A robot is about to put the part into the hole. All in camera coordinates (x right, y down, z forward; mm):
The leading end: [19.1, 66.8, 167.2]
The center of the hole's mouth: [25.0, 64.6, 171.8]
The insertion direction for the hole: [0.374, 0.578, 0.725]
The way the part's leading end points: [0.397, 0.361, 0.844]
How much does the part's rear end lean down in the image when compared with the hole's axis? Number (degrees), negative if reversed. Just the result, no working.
14

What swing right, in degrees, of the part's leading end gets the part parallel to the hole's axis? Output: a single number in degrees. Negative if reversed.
-2

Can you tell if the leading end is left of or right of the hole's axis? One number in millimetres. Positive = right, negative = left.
-4.5

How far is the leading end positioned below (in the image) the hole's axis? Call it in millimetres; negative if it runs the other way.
4.6
